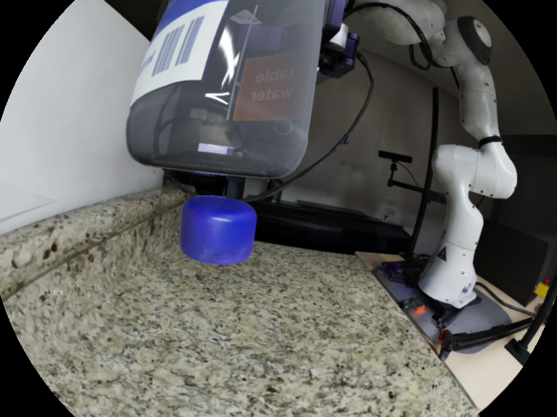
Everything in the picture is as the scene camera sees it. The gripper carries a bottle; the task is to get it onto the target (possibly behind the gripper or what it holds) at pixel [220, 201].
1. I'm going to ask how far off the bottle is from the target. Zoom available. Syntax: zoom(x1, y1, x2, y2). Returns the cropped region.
zoom(130, 0, 400, 270)
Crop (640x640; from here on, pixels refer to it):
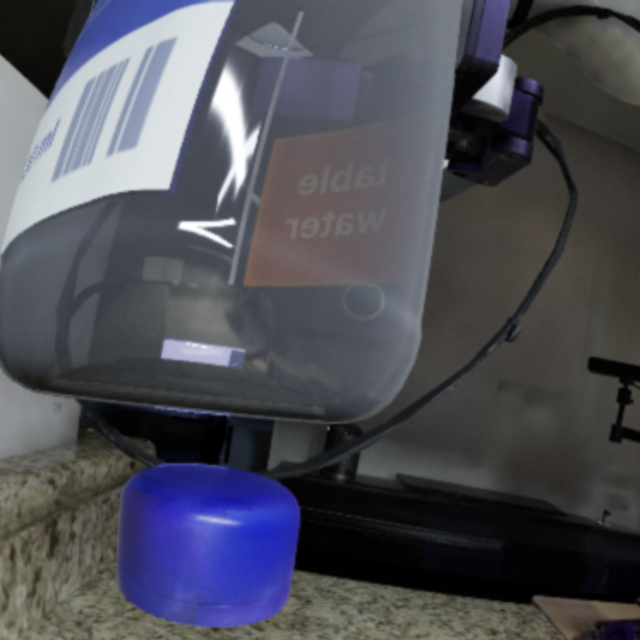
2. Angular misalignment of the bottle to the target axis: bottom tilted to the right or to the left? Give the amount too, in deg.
right, 1.3°
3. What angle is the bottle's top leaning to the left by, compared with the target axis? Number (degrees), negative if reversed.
1.3
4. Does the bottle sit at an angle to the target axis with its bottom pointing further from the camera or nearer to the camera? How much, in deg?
nearer, 1.1°
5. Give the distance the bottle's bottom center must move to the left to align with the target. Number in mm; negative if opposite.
-6
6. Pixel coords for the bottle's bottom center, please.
(188, 402)
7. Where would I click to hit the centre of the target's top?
(214, 477)
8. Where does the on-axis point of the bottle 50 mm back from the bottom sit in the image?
(244, 120)
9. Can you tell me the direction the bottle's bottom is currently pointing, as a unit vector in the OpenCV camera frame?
[-0.15, 0.97, 0.19]
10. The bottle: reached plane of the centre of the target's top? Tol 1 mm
no
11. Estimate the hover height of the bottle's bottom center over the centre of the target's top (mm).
12 mm
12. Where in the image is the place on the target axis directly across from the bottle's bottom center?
(223, 406)
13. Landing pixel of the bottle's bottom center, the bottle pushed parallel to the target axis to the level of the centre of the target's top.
(179, 475)
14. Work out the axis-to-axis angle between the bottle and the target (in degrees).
1.7°
